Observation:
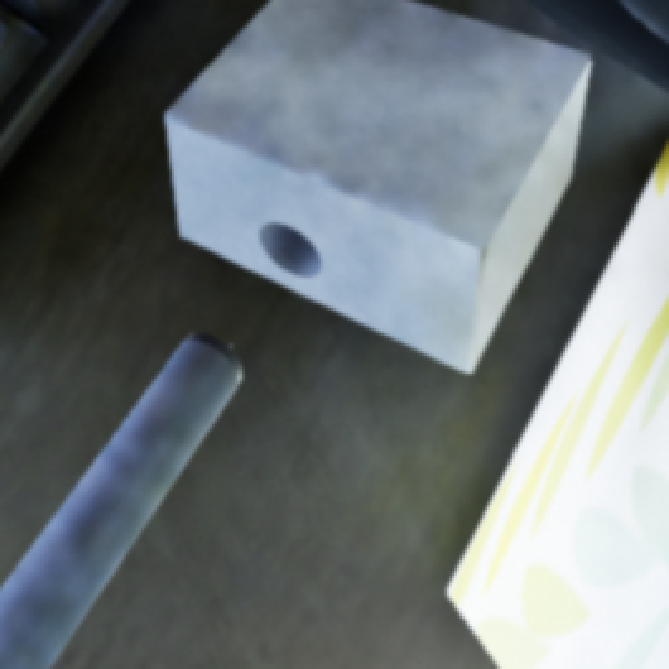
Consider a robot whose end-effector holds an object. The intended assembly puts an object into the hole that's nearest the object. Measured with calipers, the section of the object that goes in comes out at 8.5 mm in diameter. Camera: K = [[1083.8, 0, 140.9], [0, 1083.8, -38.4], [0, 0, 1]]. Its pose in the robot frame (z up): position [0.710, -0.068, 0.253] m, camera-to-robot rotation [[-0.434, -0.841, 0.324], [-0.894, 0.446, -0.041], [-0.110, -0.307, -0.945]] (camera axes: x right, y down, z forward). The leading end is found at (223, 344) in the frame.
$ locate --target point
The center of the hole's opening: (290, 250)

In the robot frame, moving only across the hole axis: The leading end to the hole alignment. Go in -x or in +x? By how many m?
-x, 0.001 m
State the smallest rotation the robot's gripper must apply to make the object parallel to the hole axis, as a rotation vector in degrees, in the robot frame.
[-4, -2, 0]
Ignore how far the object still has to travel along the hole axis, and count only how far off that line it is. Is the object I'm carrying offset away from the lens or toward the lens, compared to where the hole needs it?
It's offset toward the lens.
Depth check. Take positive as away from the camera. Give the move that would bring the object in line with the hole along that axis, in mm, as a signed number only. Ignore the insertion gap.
+5
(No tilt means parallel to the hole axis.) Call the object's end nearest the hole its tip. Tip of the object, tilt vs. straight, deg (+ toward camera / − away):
-4°
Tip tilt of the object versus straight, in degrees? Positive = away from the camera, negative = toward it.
+4°
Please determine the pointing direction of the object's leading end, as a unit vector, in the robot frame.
[0.38, -0.74, -0.56]
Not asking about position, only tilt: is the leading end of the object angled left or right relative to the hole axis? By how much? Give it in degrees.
0 degrees
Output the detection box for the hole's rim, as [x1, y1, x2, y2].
[259, 222, 321, 277]
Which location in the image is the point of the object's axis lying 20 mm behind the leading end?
(135, 470)
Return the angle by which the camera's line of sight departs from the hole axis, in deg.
57 degrees
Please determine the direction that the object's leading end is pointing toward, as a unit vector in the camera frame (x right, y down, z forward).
[0.55, -0.48, 0.68]
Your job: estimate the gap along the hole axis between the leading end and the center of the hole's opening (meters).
0.021 m
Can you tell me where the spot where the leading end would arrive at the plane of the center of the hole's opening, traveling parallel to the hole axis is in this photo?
(302, 234)
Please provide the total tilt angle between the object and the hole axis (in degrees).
4 degrees
